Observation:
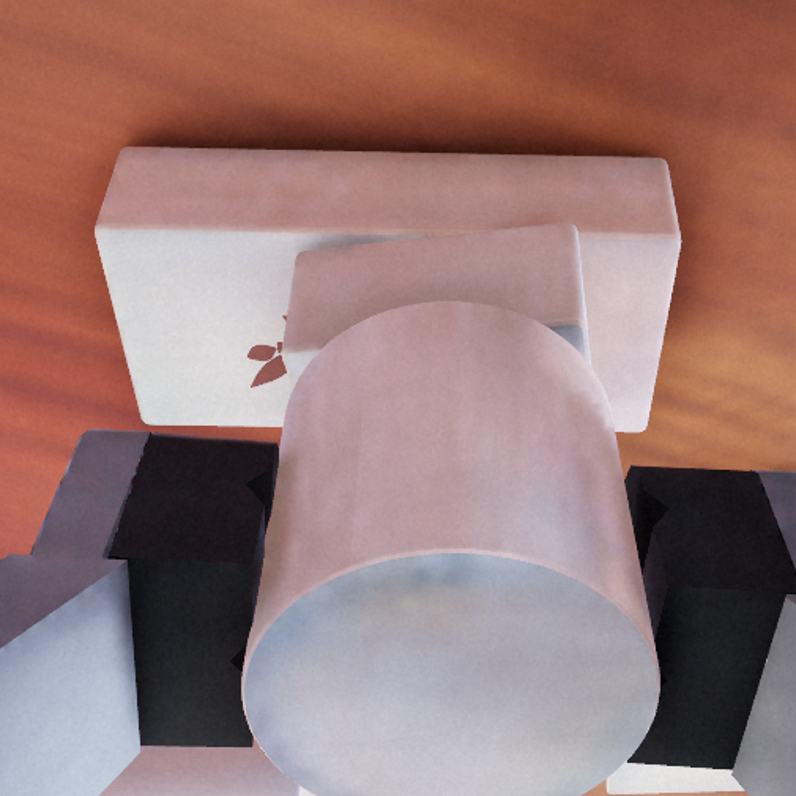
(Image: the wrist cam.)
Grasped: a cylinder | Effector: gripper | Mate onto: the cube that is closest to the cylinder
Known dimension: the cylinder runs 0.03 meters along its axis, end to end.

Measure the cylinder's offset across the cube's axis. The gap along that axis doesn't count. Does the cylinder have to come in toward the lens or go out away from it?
out
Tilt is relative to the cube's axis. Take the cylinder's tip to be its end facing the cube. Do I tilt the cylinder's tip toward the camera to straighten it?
Yes.
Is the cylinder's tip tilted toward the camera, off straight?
No.
